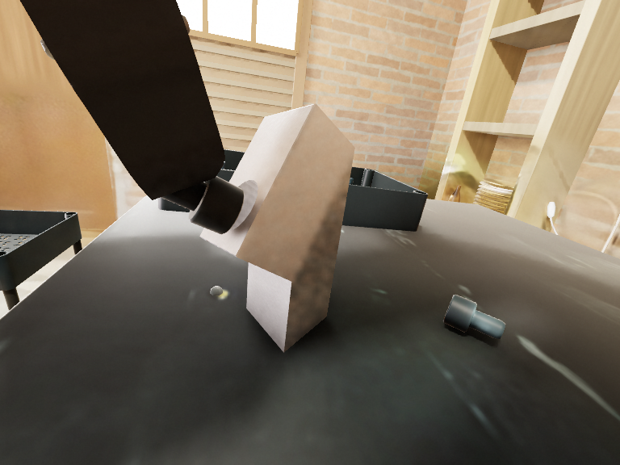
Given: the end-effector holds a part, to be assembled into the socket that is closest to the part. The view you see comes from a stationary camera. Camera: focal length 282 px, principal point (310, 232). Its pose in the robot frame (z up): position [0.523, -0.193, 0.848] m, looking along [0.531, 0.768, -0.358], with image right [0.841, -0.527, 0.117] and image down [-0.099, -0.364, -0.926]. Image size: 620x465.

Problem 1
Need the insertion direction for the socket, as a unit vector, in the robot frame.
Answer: [0.84, 0.00, -0.54]
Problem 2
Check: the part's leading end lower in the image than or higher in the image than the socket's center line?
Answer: Lower
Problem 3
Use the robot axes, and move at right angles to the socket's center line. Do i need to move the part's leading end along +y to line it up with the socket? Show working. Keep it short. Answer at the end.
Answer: Move down in the image ≈ -3.9 mm, along [-0.54, -0.09, -0.84]
Move farther from the camera ≈ 8.3 mm, along [-0.05, 1.00, -0.08]
y: -3.9 × -0.09 + 8.3 × 1.0 = 8.7 mm
=> Yes
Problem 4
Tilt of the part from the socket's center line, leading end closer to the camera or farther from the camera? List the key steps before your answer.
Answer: Leading end at (232, 212)
10 mm back along its center line: (209, 201)
If it were straight, that would be at (211, 200)
The difference has a component of 1.5 px farther from the camera
At about 0.95 px/mm, that's 1.5 / 0.95 = 1.6 mm
Its back end leans asin(1.6 / 10) = 9° that way, so its leading end points closer to the camera
=> Closer
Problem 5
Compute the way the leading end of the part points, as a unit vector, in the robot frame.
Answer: [0.88, -0.15, -0.44]
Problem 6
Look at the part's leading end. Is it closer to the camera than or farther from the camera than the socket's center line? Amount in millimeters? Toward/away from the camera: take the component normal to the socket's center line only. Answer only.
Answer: 8.3 mm closer
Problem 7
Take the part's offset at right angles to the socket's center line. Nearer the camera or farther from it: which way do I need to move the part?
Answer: Farther from it.
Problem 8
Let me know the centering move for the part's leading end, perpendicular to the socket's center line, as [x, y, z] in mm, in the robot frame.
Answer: [1.7, 8.6, 2.6]
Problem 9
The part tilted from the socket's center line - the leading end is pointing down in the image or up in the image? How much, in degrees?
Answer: 5° up
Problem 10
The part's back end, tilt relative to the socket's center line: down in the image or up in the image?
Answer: Down
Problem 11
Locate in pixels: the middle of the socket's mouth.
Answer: (238, 205)
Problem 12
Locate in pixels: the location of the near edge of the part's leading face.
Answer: (239, 216)
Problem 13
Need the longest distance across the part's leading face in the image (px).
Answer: 50
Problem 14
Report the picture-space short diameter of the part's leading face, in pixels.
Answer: 14
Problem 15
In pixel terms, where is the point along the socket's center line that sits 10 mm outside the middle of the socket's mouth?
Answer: (219, 193)
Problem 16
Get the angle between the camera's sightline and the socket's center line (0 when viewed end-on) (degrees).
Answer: 65
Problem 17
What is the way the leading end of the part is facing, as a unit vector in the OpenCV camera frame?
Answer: [0.77, 0.38, 0.52]
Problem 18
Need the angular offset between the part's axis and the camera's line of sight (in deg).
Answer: 74
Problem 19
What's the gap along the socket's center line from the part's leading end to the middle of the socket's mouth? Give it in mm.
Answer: 4.2 mm
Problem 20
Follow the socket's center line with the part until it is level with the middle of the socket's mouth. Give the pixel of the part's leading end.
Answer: (241, 217)
